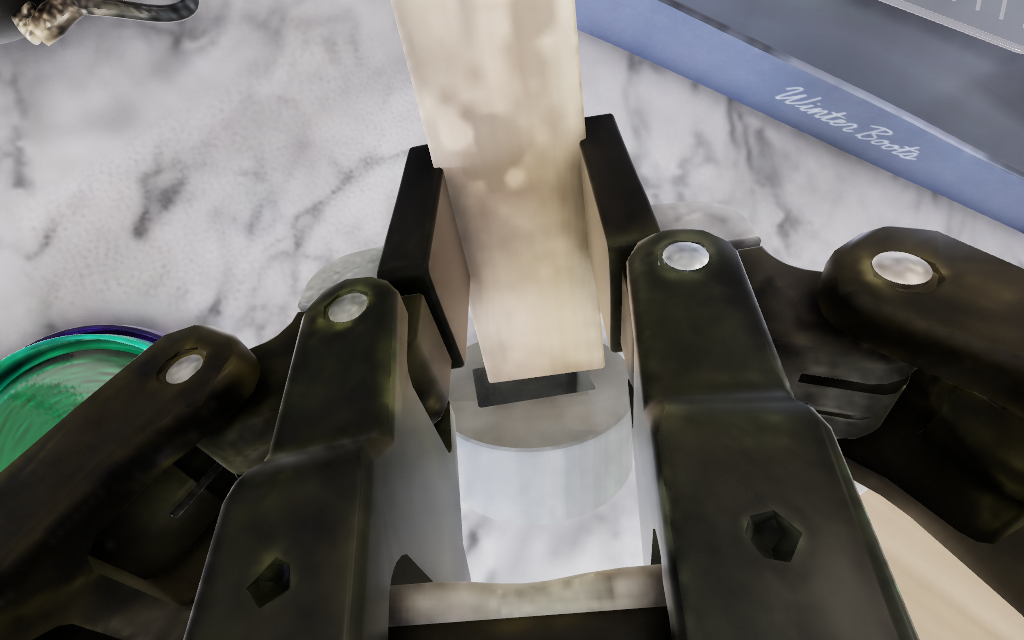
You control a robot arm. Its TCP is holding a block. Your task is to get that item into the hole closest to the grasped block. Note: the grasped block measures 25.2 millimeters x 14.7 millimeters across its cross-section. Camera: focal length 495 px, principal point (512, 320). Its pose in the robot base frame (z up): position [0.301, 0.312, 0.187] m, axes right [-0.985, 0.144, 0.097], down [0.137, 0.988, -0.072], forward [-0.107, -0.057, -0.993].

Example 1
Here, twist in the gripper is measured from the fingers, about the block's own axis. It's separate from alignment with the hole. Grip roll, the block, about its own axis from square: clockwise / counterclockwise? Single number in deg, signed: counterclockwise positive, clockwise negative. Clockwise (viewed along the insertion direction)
1.0
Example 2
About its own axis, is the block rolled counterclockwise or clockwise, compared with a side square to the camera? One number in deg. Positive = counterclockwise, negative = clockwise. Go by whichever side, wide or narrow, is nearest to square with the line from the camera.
-2.3
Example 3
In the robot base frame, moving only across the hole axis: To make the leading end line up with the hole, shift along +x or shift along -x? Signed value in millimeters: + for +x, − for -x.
3.1
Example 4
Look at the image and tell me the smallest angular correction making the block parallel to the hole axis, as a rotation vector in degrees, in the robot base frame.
[6, -3, -5]
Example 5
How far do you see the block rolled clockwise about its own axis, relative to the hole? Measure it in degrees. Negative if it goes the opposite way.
9.5
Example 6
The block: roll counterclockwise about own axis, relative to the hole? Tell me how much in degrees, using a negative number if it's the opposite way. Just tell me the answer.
-9.5
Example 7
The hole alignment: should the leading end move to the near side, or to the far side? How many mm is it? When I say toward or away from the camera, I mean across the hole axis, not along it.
far side, 1.5 mm
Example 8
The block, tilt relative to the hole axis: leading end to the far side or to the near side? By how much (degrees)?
far side, 6.8 deg
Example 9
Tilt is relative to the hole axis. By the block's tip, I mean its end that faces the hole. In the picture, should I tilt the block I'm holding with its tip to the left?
Yes
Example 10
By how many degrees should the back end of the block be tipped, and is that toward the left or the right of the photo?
5.3°, toward the right.
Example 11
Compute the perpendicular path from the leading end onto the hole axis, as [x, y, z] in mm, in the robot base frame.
[3.1, -1.1, -1.8]
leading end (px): (544, 355)
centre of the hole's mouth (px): (531, 378)
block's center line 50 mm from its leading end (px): (506, 129)
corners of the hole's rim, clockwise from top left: (472, 369), (576, 353), (596, 389), (478, 408)
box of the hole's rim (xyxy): [472, 353, 596, 408]
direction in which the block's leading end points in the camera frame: [0.17, 0.82, 0.55]
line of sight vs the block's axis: 51.7 deg
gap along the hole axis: 7.0 mm
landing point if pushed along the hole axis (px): (545, 381)
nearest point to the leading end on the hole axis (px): (529, 353)
